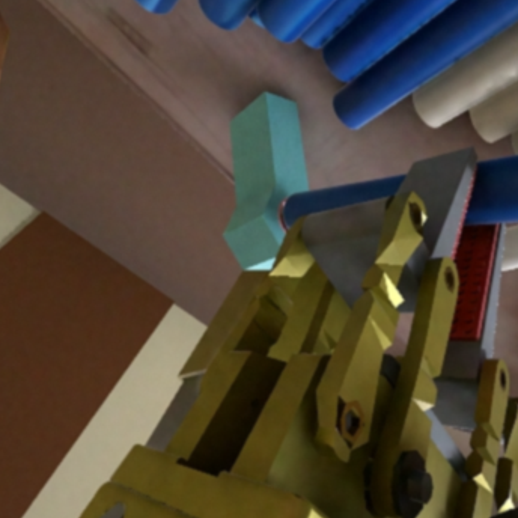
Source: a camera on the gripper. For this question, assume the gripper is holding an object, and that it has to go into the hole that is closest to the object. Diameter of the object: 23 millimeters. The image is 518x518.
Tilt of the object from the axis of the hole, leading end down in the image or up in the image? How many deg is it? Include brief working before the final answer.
Leading end at (298, 214)
50 mm back along its center line: (373, 205)
If it were straight, that would be at (367, 181)
The difference has a component of 24.0 px down in the image
At about 2.22 px/mm, that's 24.0 / 2.22 = 10.8 mm
Its tail end leans asin(10.8 / 50) = 12° that way, so its leading end points up in the image
Final answer: up, 12°

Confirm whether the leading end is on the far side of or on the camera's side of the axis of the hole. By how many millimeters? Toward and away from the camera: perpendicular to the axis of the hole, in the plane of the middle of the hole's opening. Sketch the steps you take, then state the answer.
Leading end at (298, 214), hole at (297, 218)
Gap along the axis ≈ 9.8 mm
Pushed straight in, it lands at (287, 219)
Its miss has a component of 9.5 px towards the camera
Scale that way ≈ 1.32 px/mm
Offset = 9.5 / 1.32 = 7.2 mm
Final answer: camera's side, 7.2 mm

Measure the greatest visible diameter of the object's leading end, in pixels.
43 px

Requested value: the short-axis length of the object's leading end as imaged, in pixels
32 px

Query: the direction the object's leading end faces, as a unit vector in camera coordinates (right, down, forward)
[-0.72, 0.06, 0.69]

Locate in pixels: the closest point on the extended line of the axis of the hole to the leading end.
(308, 213)
